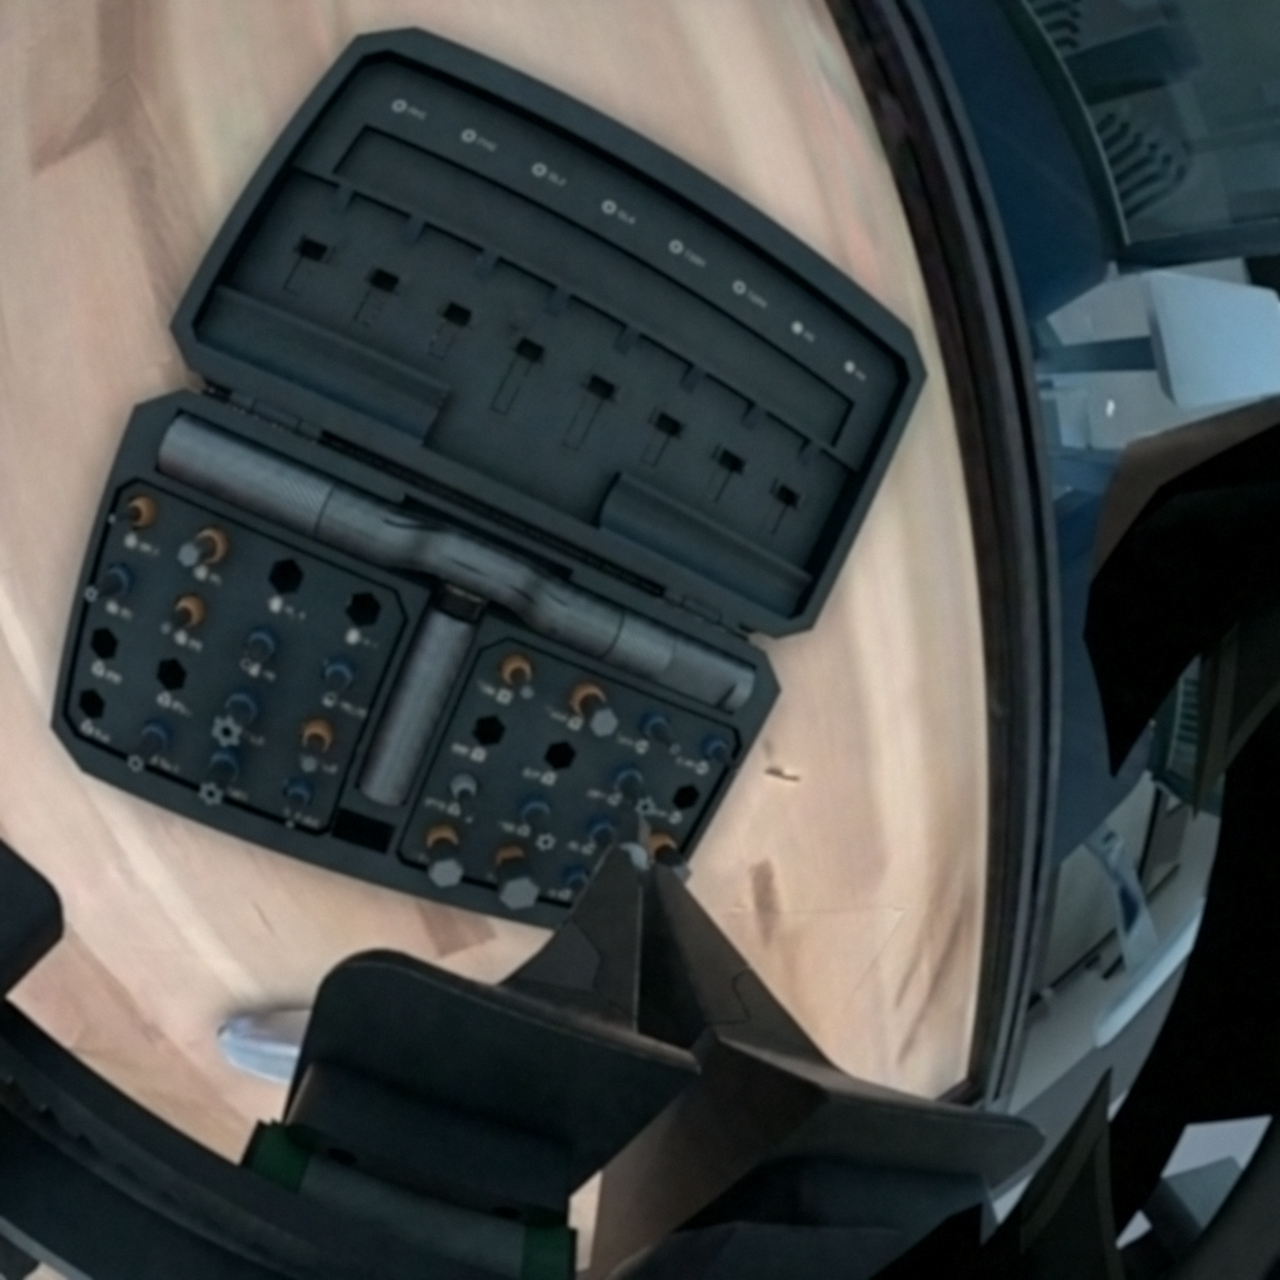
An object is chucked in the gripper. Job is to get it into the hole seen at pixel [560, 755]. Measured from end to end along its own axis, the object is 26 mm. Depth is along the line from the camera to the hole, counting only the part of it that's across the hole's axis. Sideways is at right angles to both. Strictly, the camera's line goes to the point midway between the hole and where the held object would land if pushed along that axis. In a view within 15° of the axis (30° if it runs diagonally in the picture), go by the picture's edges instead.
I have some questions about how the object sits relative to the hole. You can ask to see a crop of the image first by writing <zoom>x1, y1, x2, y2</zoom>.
<zoom>540, 700, 740, 900</zoom>
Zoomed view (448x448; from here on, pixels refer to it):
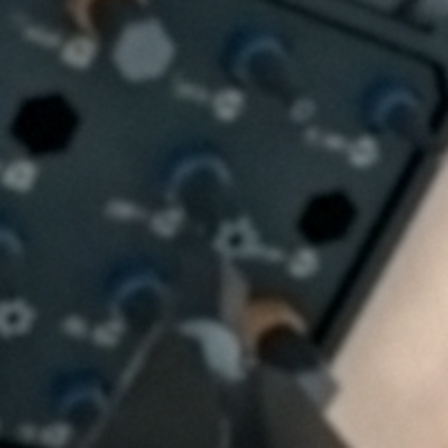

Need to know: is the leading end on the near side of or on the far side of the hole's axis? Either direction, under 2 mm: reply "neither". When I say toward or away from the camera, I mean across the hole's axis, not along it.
far side

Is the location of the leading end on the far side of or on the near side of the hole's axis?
far side

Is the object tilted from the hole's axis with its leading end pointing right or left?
right

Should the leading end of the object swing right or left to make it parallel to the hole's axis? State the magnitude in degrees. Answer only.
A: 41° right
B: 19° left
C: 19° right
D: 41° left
B

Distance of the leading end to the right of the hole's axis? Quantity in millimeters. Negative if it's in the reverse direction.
+6.1

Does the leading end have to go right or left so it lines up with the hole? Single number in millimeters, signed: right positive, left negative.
-6.1
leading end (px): (204, 280)
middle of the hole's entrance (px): (45, 125)
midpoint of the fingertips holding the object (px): (182, 408)
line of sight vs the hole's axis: 28°

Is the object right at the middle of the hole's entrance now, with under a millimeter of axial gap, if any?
no
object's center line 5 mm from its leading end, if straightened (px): (222, 309)
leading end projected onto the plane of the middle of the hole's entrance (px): (120, 141)
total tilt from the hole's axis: 20°
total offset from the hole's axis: 8.5 mm
